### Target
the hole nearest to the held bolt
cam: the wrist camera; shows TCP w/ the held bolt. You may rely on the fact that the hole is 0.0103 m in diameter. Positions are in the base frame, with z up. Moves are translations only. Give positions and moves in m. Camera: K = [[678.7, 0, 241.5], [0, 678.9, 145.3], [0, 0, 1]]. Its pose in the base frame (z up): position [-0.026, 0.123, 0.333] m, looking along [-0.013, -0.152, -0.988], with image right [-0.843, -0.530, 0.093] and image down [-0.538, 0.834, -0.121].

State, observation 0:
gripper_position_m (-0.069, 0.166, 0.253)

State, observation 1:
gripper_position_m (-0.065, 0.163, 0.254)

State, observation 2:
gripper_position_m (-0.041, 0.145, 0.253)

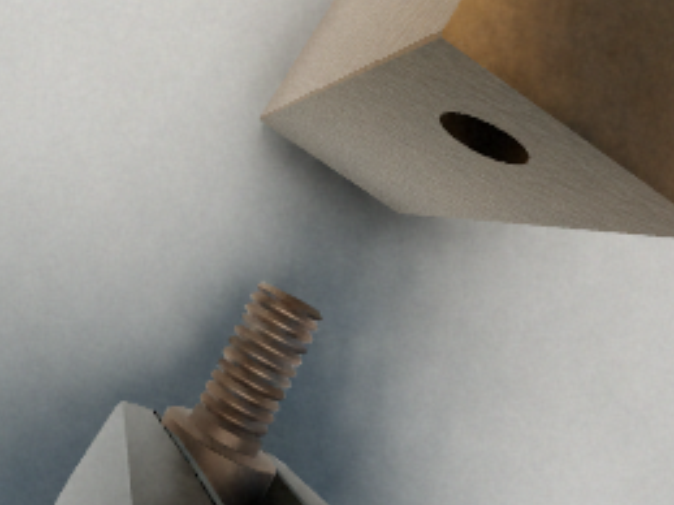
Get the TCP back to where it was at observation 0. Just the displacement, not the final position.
(-0.028, 0.021, 0.000)
